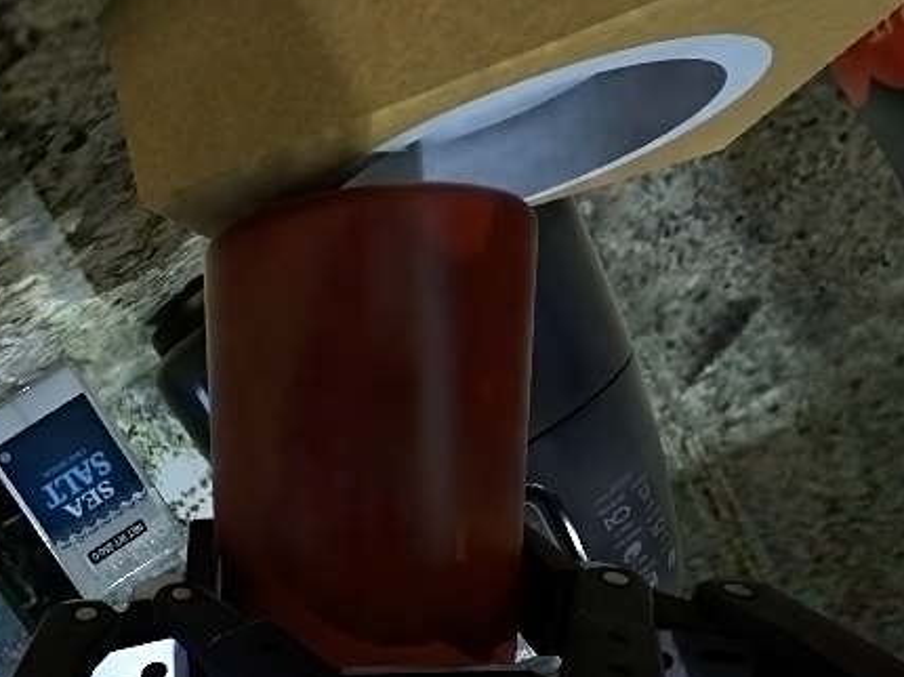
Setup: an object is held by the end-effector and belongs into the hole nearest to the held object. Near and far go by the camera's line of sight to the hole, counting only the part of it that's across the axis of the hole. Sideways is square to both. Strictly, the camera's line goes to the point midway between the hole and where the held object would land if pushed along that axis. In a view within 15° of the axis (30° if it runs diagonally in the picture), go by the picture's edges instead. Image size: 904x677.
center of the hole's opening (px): (494, 170)
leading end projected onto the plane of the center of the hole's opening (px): (355, 206)
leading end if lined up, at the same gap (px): (498, 196)
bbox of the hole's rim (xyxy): [320, 59, 725, 234]

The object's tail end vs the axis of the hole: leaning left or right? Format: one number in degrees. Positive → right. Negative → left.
-9.3

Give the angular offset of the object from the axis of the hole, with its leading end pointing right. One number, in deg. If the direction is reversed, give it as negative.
9.3
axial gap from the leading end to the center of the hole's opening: 6 mm
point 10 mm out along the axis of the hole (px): (500, 217)
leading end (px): (359, 231)

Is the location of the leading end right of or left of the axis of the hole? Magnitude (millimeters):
29 mm left

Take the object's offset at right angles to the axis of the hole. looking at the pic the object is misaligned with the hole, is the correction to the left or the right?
to the right
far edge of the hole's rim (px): (485, 211)
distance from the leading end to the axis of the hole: 30 mm
